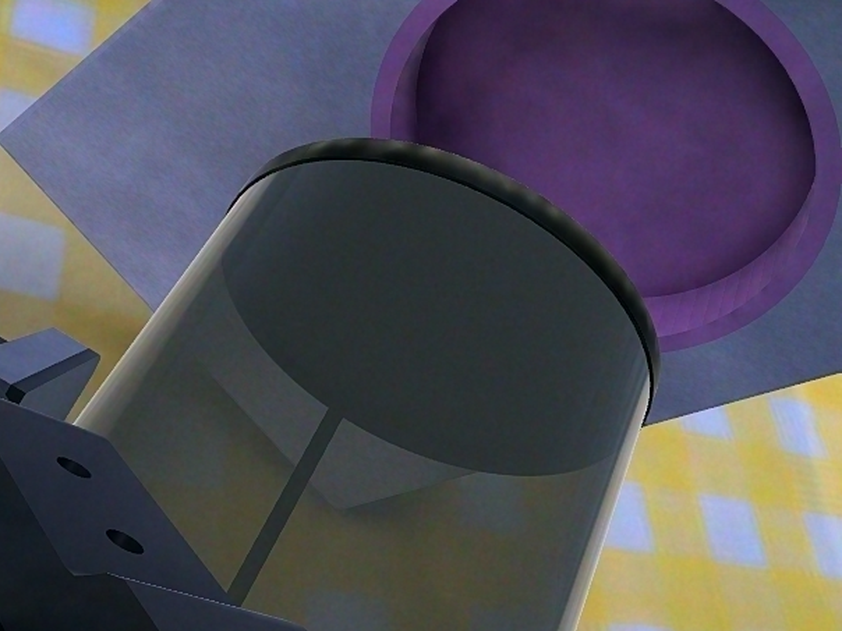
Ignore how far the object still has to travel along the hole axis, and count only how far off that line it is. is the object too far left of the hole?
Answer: yes

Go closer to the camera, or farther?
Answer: Closer.

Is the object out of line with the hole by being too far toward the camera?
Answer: No

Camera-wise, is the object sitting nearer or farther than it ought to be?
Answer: farther

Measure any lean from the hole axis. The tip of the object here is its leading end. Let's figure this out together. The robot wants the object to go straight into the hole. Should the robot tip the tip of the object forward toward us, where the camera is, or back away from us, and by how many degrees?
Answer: Back away from us, 10 degrees.
